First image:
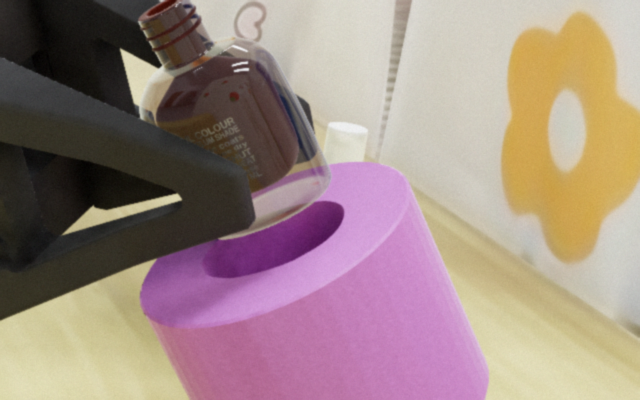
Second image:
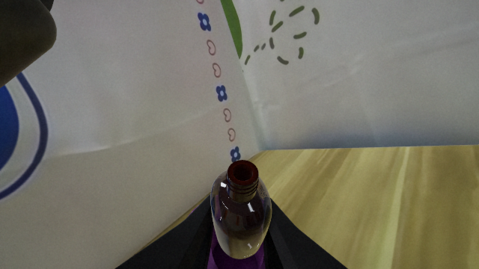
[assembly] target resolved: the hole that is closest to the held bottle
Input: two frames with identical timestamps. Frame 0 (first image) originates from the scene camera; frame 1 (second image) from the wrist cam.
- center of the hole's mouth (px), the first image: (272, 238)
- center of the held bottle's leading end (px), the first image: (272, 207)
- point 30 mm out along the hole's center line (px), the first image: (219, 127)
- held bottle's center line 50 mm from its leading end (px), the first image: (167, 16)
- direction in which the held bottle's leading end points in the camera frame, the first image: [0.45, 0.83, 0.32]
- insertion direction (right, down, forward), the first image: [0.39, 0.84, 0.39]
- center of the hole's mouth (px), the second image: (236, 242)
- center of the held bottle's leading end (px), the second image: (238, 227)
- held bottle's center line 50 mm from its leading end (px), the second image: (242, 175)
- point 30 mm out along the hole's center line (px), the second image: (240, 213)
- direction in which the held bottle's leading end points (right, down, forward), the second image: [-0.04, 0.72, 0.69]
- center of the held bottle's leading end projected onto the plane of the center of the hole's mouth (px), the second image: (237, 234)
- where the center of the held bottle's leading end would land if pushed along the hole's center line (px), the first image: (286, 237)

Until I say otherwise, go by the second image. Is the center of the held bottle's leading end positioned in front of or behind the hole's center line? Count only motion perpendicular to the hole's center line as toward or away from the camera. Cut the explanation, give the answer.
behind

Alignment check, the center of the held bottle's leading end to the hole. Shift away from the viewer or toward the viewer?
toward

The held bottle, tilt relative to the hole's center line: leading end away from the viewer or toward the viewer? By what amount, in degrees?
away, 5 degrees

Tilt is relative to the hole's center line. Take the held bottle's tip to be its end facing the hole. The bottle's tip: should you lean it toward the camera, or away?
toward

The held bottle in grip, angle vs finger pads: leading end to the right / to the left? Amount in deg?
0 degrees

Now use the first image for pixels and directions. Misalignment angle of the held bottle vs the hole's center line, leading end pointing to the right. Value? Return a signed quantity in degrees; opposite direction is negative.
+3
